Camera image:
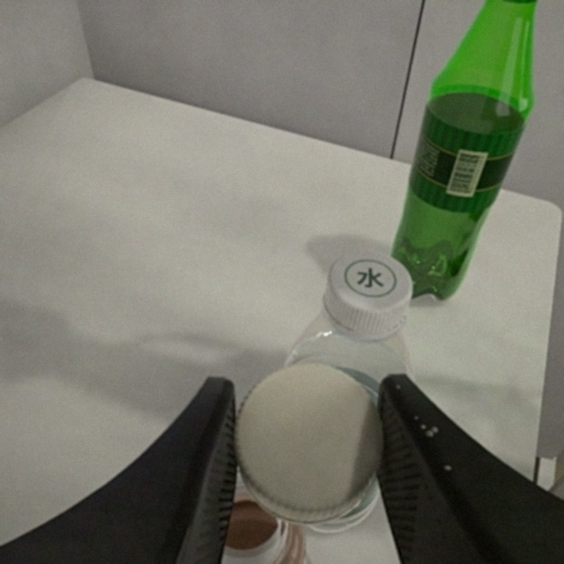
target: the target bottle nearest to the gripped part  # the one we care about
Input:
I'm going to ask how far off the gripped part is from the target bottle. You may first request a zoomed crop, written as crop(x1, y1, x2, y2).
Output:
crop(100, 224, 440, 564)
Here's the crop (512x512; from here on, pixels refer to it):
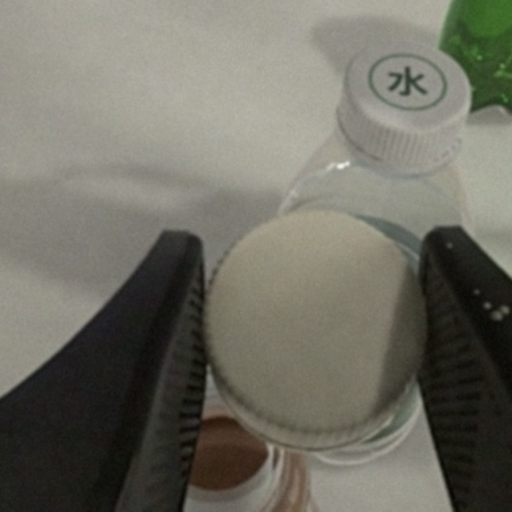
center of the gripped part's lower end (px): [311, 341]
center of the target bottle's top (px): [217, 429]
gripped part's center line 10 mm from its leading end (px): [313, 322]
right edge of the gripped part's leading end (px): [415, 345]
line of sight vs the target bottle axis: 21°
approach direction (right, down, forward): [-0.03, 0.69, 0.72]
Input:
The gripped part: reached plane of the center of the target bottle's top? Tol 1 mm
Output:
no
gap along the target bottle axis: 36.0 mm
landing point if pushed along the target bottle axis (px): [298, 432]
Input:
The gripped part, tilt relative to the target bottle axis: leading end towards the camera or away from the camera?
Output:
away
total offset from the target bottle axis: 15.0 mm
